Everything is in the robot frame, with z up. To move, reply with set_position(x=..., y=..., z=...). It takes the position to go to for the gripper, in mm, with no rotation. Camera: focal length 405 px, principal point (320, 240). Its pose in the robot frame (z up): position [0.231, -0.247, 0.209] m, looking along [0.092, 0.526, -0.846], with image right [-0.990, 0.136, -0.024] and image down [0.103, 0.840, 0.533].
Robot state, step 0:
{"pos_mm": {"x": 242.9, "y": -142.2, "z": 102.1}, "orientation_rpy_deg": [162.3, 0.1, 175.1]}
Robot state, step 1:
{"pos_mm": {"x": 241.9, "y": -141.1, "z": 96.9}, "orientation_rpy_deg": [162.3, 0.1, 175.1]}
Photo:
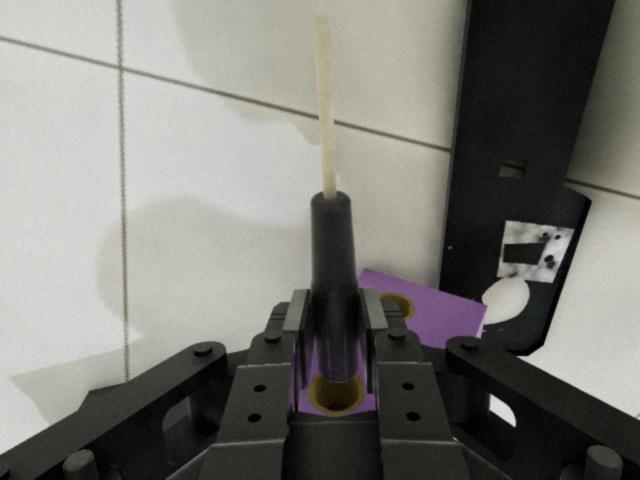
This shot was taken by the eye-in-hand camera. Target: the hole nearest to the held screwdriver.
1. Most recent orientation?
[162.3, 0.1, 175.1]

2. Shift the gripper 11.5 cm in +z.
set_position(x=241.9, y=-141.1, z=211.9)
